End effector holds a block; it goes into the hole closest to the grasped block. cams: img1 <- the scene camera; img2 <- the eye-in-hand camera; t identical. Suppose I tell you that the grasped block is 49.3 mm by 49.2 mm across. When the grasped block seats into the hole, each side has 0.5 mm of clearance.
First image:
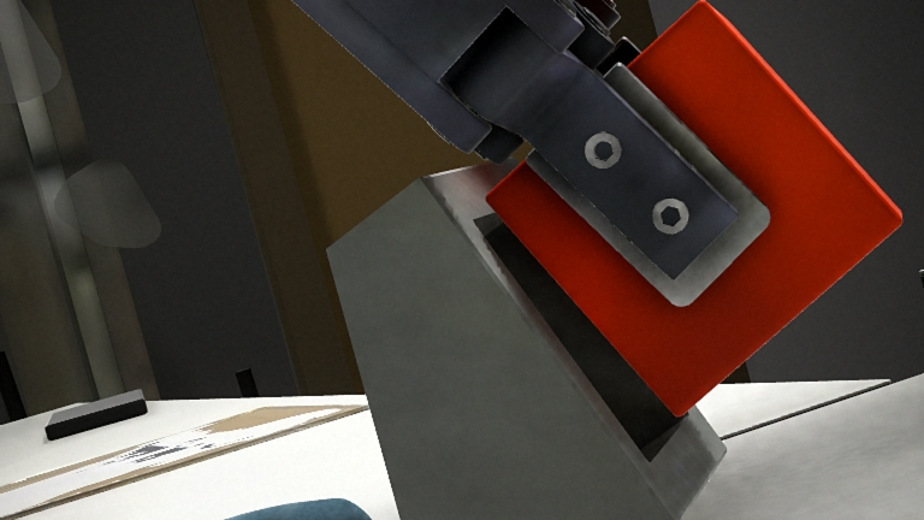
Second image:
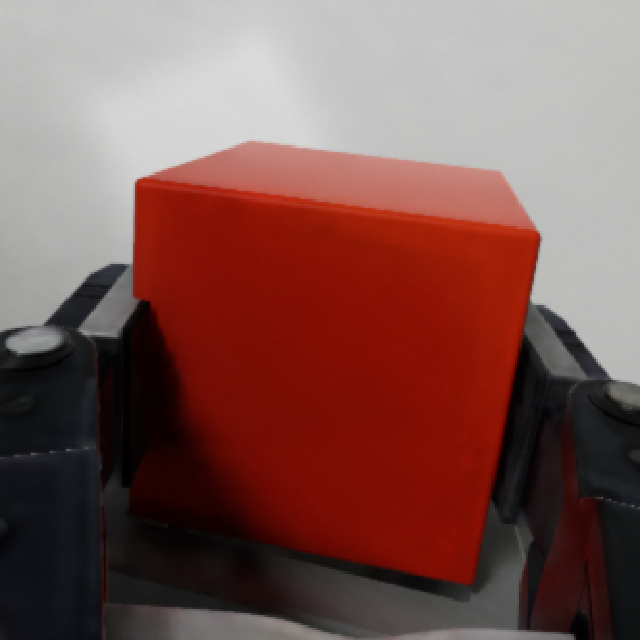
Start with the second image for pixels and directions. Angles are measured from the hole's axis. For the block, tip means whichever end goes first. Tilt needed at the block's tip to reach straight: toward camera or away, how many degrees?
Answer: Toward, 5°
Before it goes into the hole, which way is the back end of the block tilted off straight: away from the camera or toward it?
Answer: The back end is tilted 5° toward the camera.
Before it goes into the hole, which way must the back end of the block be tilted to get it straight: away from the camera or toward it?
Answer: The back end must be tilted 5° away from the camera.
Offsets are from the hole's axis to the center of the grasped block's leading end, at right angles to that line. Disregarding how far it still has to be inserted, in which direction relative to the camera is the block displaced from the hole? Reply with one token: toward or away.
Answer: toward
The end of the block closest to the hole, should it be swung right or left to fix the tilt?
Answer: It should be swung left.
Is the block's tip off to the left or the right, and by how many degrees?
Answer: The right, 4°
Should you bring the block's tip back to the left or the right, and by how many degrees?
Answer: The left, 4°
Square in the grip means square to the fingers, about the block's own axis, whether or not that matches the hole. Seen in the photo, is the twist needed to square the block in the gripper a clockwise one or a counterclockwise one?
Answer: It's a counterclockwise twist.
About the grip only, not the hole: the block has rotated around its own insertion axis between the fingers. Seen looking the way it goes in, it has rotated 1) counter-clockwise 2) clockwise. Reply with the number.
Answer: 2
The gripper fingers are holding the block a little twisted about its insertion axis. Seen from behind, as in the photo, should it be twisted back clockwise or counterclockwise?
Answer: Counterclockwise
